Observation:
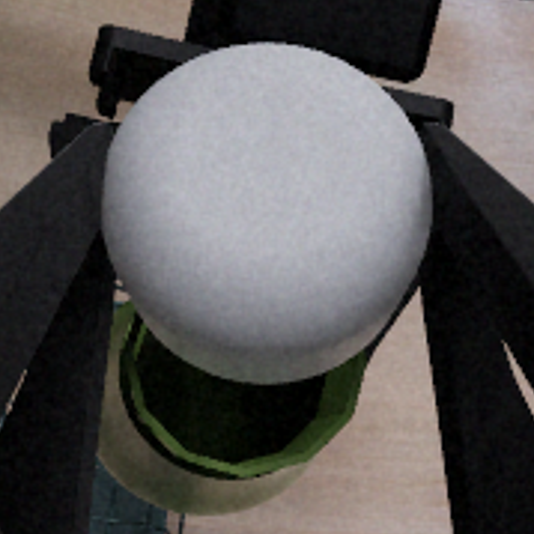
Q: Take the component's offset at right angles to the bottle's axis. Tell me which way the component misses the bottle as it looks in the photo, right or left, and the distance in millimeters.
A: Right, 1.6 millimeters

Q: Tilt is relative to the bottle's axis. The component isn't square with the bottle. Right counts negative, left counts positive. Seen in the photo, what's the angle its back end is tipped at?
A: 7°

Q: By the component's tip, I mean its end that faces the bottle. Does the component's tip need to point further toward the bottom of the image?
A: No

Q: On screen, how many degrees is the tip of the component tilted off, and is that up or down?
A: 5°, down

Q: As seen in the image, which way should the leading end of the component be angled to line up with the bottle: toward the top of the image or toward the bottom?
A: top

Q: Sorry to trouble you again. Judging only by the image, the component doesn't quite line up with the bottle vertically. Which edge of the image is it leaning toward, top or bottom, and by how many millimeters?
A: Top, 16.8 mm

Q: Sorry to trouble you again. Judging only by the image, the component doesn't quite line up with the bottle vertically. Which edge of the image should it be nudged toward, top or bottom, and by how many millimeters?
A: Bottom, 16.8 mm

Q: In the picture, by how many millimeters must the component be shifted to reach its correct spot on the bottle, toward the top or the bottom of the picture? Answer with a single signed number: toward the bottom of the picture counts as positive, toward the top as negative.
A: +16.8 mm
